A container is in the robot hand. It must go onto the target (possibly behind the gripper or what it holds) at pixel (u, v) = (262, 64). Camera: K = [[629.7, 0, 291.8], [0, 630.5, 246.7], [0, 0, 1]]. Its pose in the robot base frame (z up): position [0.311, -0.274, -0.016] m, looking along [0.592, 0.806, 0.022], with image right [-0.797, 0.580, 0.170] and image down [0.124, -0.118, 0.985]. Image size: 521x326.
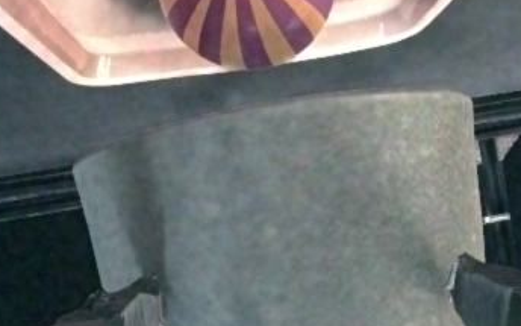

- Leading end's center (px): [275, 138]
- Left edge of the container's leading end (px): [84, 170]
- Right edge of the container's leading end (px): [465, 107]
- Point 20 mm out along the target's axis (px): [273, 126]
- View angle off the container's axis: 81 deg
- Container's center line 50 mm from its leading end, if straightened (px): [301, 291]
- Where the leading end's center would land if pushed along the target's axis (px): [262, 65]

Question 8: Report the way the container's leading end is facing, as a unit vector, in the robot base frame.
[-0.01, 0.00, -1.00]

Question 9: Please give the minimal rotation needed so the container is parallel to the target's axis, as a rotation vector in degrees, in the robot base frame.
[0, 0, 0]

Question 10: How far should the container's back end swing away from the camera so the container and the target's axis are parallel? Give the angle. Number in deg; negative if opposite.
0

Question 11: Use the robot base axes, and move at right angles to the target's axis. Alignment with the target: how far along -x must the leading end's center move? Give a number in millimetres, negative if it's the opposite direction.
0.9

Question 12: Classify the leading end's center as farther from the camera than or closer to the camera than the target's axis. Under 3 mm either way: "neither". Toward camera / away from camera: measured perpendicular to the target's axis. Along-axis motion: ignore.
neither

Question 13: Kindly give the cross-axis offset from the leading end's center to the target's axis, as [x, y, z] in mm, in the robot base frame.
[-0.9, -1.3, 0.0]
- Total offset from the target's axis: 1.6 mm
